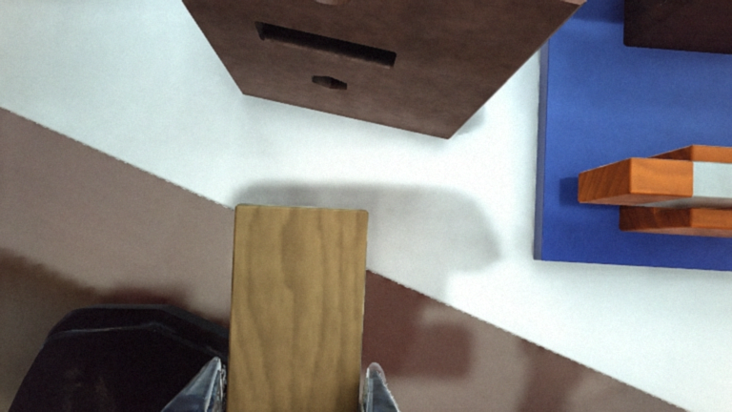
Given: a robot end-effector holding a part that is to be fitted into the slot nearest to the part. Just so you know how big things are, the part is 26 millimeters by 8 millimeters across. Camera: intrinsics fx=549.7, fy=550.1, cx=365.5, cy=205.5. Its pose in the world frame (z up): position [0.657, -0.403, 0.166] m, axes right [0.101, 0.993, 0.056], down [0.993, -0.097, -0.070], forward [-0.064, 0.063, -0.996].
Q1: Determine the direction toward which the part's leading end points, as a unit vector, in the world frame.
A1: [-0.98, 0.15, 0.10]

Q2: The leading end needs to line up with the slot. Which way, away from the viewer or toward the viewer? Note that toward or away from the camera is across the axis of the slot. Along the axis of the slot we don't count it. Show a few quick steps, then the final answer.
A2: Leading end at (302, 206), slot at (326, 46)
Gap along the axis ≈ 32.5 mm
Pushed straight in, it lands at (337, 52)
Its miss has a component of 3.3 px away from the viewer
Scale that way ≈ 1.68 px/mm
Offset = 3.3 / 1.68 = 2.0 mm
Final answer: Toward

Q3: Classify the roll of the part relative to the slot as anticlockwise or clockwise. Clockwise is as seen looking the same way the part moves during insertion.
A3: Clockwise

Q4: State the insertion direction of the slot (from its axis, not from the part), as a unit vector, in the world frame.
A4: [-0.95, 0.31, 0.00]

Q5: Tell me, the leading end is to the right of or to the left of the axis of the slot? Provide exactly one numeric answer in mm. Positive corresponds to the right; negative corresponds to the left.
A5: 2.4

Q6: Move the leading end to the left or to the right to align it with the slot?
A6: Left

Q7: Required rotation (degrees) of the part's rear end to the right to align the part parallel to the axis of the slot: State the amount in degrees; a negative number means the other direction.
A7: -10

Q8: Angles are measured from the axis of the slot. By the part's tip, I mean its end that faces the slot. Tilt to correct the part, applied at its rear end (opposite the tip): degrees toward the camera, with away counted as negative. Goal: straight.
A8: 5°

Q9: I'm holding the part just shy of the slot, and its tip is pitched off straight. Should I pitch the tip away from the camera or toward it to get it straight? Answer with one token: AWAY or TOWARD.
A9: AWAY
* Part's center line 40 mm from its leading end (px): (293, 403)
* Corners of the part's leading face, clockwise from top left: (234, 204), (238, 202), (363, 208), (369, 210)
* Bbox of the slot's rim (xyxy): [253, 20, 397, 69]
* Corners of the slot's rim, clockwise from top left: (253, 20), (397, 52), (392, 69), (261, 40)
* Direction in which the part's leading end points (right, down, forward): [0.05, -1.00, -0.03]
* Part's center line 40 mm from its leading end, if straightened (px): (257, 406)
